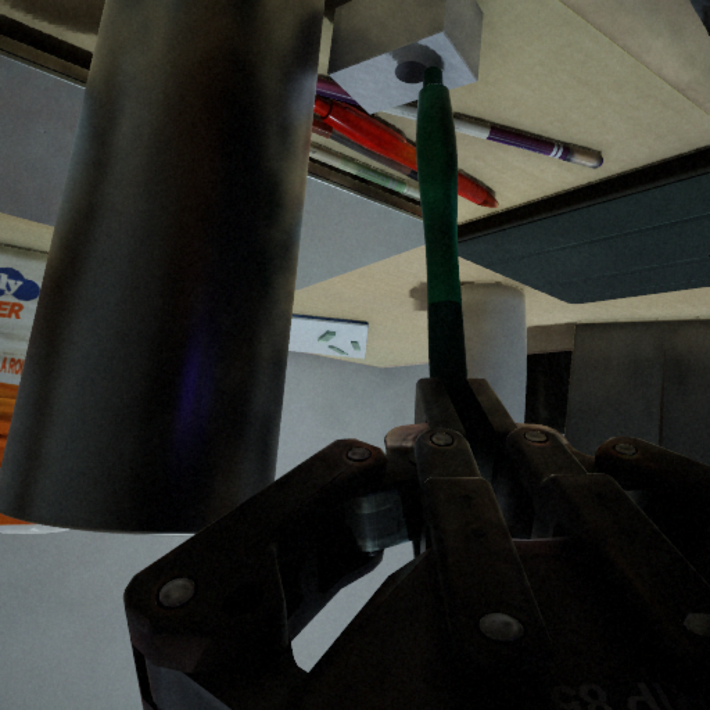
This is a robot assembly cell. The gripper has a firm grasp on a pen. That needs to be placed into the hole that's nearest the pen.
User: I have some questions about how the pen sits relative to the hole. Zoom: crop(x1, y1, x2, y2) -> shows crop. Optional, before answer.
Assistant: crop(370, 30, 520, 180)
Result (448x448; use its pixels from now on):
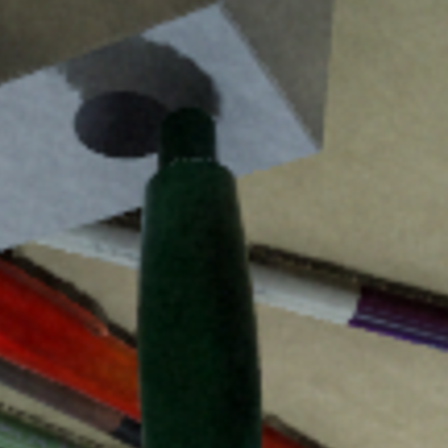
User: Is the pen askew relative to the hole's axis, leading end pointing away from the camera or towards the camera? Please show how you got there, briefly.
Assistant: If it were straight, the pen would be seen about 54° from end-on
It's seen about 50° from end-on
Its rear end leans 54 - 50 = 4° towards the camera, so its leading end points away from the camera
Answer: away
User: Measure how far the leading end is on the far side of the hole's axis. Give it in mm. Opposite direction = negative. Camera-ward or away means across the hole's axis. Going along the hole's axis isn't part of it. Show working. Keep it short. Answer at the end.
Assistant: Leading end at [186, 122], hole at [124, 126]
Gap along the axis ≈ 1.3 mm
Pushed straight in, it lands at [187, 113]
Its miss has a component of 17.2 px towards the camera
Scale that way ≈ 5.54 px/mm
Offset = 17.2 / 5.54 = 3.1 mm
Answer: -3.1
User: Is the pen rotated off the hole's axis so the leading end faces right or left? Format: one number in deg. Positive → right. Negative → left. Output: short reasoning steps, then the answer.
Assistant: Leading end at [186, 122]
30 mm back along its center line: [197, 344]
If it were straight, that would be at [164, 355]
The difference has a component of 31.5 px right
At about 8.68 px/mm, that's 31.5 / 8.68 = 3.6 mm
Its rear end leans asin(3.6 / 30) = 7° that way, so its leading end points left
Answer: -7
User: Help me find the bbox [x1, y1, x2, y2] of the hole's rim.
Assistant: [73, 91, 175, 159]
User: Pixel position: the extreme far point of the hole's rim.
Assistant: [121, 159]
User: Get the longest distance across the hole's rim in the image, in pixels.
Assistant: 103 px
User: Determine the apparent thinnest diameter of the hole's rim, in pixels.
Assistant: 68 px
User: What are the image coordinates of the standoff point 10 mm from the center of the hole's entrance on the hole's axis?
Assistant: [116, 201]
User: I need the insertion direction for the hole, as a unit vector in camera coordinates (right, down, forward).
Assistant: [0.11, -0.98, 0.15]
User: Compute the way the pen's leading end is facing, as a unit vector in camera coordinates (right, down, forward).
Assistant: [-0.01, -0.97, 0.24]
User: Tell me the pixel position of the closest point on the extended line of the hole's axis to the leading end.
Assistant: [123, 135]
